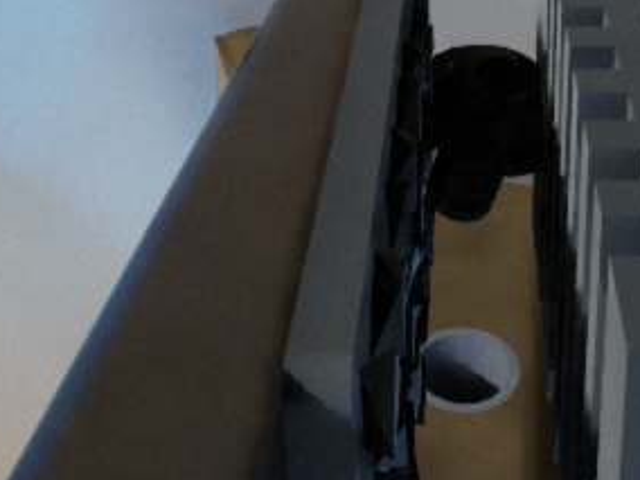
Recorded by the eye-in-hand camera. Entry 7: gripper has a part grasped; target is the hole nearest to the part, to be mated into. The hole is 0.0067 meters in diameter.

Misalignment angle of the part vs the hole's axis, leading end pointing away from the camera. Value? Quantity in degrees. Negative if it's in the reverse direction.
16
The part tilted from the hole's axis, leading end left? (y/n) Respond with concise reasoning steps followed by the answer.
Leading end at (457, 197)
10 mm back along its center line: (498, 94)
If it were straight, that would be at (465, 61)
The difference has a component of 34.3 px right
At about 16.19 px/mm, that's 34.3 / 16.19 = 2.1 mm
Its rear end leans asin(2.1 / 10) = 12° that way, so its leading end points left
=> Yes
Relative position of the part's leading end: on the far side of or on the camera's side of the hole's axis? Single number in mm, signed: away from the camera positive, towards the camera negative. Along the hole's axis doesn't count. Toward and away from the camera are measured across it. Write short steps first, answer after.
Leading end at (457, 197), hole at (463, 368)
Gap along the axis ≈ 15.9 mm
Pushed straight in, it lands at (447, 386)
Its miss has a component of 19.1 px towards the camera
Scale that way ≈ 10.36 px/mm
Offset = 19.1 / 10.36 = 1.8 mm
=> -1.8
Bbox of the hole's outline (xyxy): [416, 335, 509, 403]
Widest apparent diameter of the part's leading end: 69 px
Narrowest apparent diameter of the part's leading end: 54 px
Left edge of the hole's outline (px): (416, 365)
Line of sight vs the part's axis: 41°
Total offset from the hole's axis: 2.1 mm
